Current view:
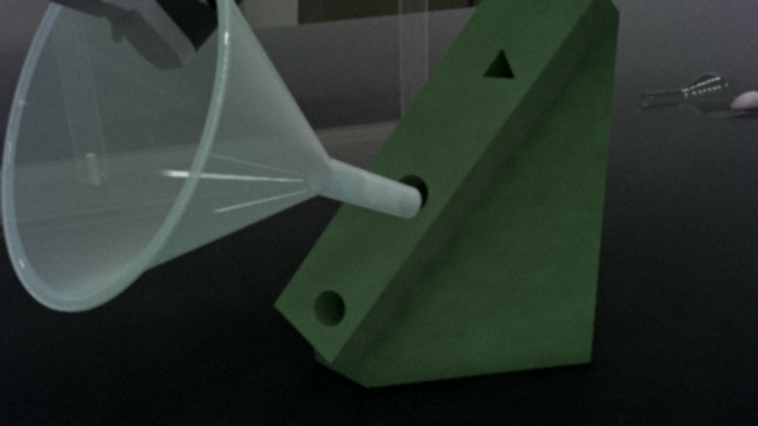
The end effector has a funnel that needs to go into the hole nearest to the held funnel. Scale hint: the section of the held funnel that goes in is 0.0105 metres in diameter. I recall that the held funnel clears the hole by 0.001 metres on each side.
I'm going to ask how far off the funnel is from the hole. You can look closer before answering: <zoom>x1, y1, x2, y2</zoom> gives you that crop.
<zoom>330, 130, 470, 270</zoom>
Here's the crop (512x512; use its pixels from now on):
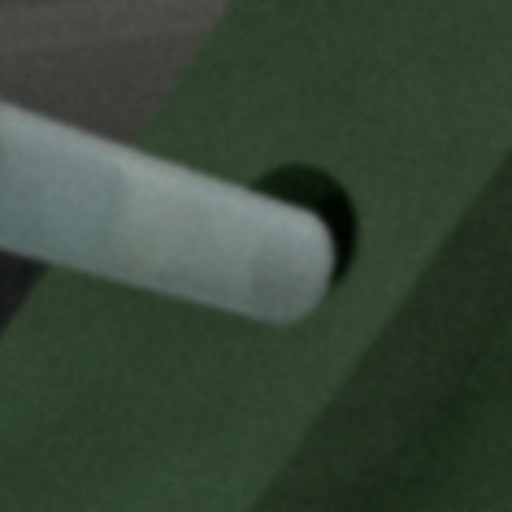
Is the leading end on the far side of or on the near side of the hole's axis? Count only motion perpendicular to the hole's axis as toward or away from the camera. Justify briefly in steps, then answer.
Leading end at [287, 266], hole at [293, 233]
Gap along the axis ≈ 3.2 mm
Pushed straight in, it lands at [302, 269]
Its miss has a component of 15.4 px to the near side
Scale that way ≈ 10.12 px/mm
Offset = 15.4 / 10.12 = 1.5 mm
Answer: near side
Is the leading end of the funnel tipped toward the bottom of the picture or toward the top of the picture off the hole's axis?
down
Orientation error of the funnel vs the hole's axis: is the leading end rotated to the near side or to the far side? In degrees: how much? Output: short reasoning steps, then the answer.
If it were straight, the funnel would be seen about 27° from end-on
It's seen about 41° from end-on
Its rear end leans 41 - 27 = 14° to the far side, so its leading end points to the near side
Answer: near side, 14°
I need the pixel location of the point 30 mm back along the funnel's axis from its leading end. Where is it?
[50, 192]
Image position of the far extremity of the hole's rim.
[233, 222]
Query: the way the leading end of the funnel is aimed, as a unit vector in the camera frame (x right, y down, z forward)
[0.66, 0.19, 0.73]
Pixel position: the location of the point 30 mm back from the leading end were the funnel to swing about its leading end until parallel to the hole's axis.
[118, 238]
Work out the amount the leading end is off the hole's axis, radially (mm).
3.4 mm
